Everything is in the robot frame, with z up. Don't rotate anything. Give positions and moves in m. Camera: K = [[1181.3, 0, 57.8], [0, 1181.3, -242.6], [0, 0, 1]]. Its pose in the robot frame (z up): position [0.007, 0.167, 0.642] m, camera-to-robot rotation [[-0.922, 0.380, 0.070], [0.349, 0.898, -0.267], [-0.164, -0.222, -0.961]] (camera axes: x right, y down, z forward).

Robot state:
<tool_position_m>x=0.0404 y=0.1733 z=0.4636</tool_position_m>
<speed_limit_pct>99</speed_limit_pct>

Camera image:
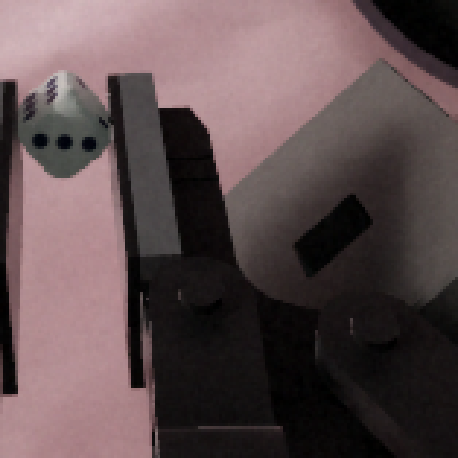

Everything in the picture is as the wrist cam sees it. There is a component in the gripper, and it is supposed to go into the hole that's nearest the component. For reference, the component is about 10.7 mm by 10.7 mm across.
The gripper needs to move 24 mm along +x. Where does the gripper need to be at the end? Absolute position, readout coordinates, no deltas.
x=0.0644 y=0.1733 z=0.4636

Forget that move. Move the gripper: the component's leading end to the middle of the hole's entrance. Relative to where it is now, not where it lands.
x=-0.0288 y=0.0236 z=-0.0056
